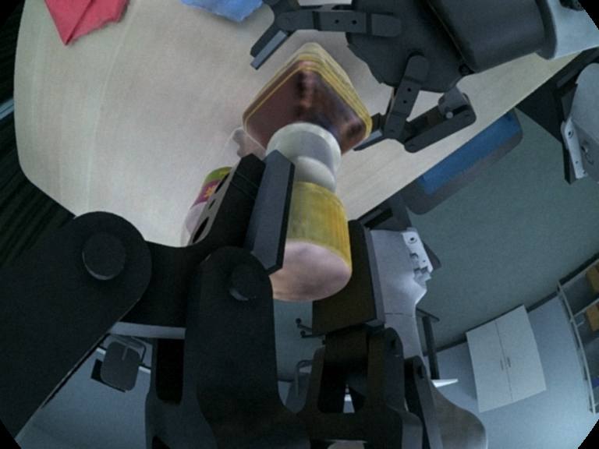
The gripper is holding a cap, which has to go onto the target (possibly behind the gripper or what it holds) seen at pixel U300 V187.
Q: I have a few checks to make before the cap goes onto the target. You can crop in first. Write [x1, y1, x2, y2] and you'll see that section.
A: [210, 100, 430, 320]
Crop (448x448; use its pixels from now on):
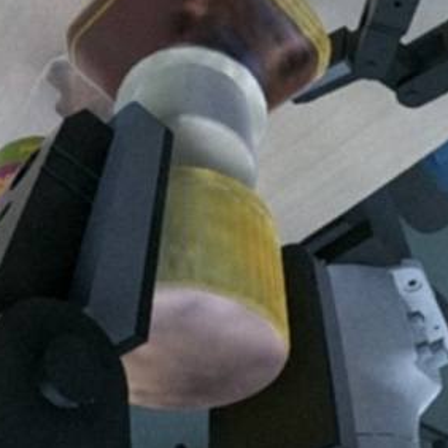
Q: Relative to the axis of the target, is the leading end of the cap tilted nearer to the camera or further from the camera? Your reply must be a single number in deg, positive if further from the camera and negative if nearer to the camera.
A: 0
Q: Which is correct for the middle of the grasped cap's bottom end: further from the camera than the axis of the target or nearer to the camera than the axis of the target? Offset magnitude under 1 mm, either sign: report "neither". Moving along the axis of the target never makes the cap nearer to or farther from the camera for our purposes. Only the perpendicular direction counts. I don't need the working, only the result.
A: further
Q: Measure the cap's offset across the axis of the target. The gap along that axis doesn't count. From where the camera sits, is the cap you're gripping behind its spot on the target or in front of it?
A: Behind
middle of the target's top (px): (184, 179)
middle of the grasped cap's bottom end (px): (179, 245)
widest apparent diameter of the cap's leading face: 197 px
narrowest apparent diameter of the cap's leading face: 140 px
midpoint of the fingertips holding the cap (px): (194, 245)
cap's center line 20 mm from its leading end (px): (172, 348)
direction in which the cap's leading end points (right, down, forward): [0.04, -0.72, 0.70]
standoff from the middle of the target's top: 12.4 mm
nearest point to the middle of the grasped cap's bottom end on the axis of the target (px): (180, 227)
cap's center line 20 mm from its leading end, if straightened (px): (170, 348)
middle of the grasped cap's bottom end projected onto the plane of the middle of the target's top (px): (183, 196)
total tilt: 1 degree
